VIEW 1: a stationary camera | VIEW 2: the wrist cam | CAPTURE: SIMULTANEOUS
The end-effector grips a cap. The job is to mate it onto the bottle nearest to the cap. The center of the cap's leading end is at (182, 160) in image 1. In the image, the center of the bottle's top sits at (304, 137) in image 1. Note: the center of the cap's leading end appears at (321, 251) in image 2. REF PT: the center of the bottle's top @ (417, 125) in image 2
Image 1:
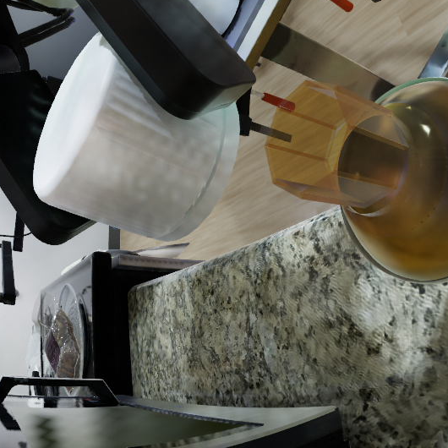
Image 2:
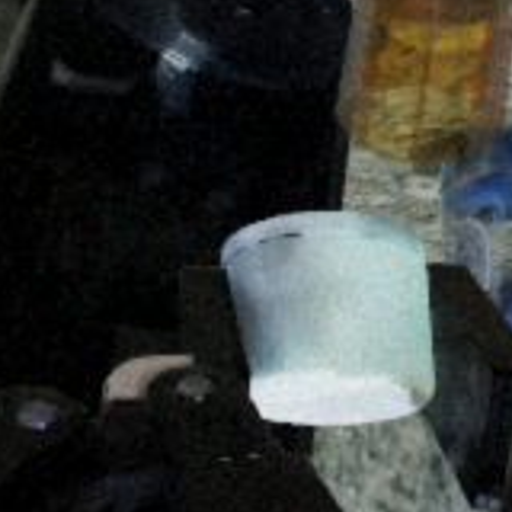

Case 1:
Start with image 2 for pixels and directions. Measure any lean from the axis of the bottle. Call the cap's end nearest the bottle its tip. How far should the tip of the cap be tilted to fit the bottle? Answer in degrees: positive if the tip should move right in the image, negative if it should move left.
+10.2°
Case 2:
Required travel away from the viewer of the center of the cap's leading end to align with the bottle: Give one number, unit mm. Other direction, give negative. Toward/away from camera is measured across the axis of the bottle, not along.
-1.2
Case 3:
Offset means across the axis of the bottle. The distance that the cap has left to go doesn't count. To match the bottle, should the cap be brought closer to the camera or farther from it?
Closer
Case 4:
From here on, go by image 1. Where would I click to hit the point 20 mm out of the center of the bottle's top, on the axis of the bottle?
(228, 113)
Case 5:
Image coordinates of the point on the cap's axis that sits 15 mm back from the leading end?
(114, 131)
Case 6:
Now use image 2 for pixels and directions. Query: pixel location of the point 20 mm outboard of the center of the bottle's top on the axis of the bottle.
(400, 235)
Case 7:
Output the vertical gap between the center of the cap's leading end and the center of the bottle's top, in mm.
24.2
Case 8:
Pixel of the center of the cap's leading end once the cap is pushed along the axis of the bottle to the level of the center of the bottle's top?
(344, 119)
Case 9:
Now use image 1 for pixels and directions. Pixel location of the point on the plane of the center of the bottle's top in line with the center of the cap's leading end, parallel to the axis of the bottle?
(277, 180)
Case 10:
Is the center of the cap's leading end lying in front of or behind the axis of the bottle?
Behind
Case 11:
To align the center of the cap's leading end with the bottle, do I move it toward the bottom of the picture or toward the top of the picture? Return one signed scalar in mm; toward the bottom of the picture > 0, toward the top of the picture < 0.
-10.7
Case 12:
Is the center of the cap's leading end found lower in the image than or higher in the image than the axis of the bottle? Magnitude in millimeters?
10.7 mm lower
